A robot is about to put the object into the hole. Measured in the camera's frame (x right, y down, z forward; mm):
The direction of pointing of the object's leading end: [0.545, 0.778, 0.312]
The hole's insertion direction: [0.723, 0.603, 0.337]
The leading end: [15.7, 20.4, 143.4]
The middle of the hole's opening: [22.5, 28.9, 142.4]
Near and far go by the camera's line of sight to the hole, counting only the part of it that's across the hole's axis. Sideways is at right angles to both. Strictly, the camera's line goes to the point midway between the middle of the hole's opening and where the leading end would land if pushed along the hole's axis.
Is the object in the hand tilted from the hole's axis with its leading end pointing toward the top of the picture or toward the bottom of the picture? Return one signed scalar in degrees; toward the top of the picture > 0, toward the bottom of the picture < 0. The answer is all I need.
-14
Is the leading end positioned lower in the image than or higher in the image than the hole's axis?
Higher
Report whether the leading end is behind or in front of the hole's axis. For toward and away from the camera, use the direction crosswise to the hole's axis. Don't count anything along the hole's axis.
Behind
